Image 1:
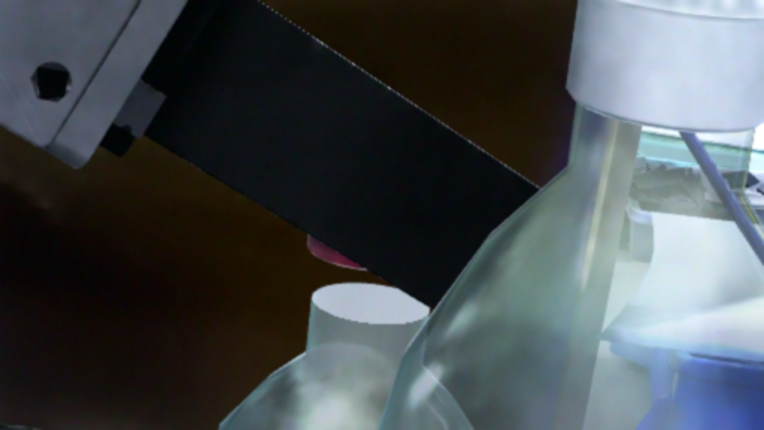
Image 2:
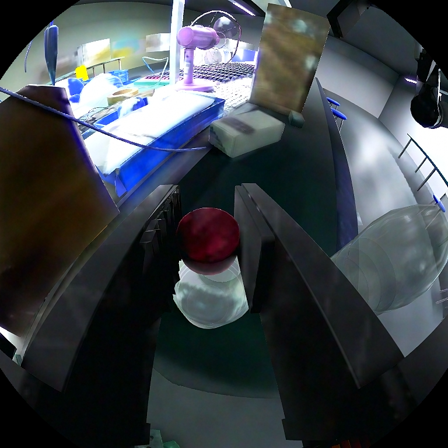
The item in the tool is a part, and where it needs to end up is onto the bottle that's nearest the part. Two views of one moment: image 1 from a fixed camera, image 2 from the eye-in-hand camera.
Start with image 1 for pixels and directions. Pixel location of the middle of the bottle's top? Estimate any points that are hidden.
(371,302)
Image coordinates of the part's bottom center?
(373,256)
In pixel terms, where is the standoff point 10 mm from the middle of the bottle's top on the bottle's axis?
(376,251)
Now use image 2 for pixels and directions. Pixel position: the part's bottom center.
(208,248)
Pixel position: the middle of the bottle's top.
(220,259)
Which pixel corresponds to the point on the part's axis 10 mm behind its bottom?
(208,237)
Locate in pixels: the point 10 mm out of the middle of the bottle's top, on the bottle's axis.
(223,250)
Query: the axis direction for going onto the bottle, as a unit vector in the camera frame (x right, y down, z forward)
[-0.12, 0.56, 0.82]
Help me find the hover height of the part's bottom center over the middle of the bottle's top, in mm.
7.1 mm
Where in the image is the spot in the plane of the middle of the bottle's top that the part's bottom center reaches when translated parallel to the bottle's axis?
(207,255)
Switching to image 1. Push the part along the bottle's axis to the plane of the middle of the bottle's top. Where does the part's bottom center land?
(369,291)
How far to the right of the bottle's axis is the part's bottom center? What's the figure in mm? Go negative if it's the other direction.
-0.5
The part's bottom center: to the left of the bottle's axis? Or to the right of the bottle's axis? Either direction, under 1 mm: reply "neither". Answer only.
neither
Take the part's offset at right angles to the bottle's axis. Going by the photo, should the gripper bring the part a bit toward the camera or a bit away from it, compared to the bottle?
A bit toward the camera, 6.3 mm.
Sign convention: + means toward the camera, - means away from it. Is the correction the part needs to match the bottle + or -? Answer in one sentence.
The correction is +.
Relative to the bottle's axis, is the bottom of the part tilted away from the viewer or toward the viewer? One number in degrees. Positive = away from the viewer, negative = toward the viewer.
-4
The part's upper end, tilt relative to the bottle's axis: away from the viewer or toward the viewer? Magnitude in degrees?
Away, 4°
